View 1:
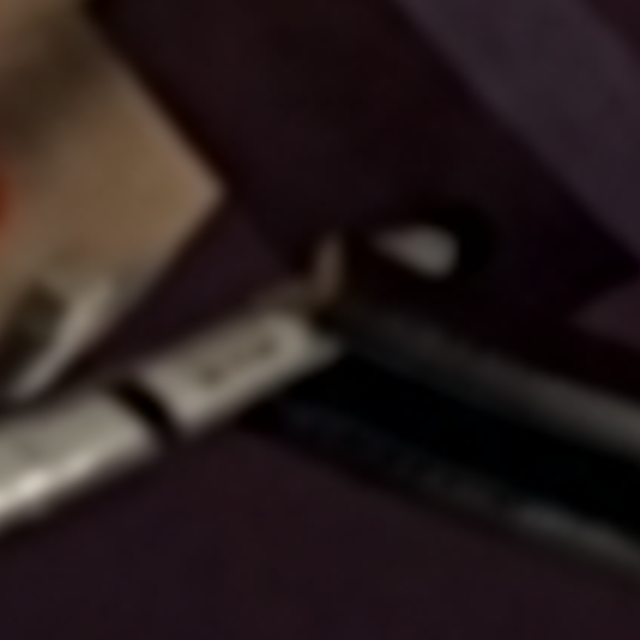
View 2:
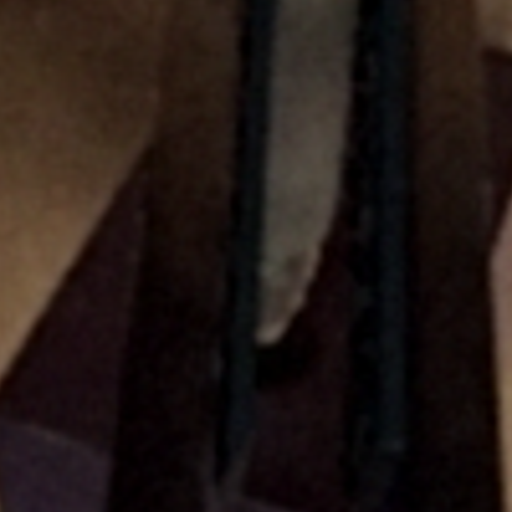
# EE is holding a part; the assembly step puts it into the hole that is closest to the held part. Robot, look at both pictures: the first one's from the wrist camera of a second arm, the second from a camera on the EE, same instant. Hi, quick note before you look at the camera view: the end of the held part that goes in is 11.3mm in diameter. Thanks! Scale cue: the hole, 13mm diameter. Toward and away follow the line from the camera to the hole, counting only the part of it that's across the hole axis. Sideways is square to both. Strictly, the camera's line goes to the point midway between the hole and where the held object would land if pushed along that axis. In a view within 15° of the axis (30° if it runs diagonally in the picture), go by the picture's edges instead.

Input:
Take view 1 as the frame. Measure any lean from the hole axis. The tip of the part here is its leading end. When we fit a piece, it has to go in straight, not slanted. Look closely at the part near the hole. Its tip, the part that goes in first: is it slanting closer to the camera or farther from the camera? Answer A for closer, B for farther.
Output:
B
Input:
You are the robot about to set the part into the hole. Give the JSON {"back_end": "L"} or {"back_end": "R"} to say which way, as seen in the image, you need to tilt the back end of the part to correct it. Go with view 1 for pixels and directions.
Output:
{"back_end": "R"}
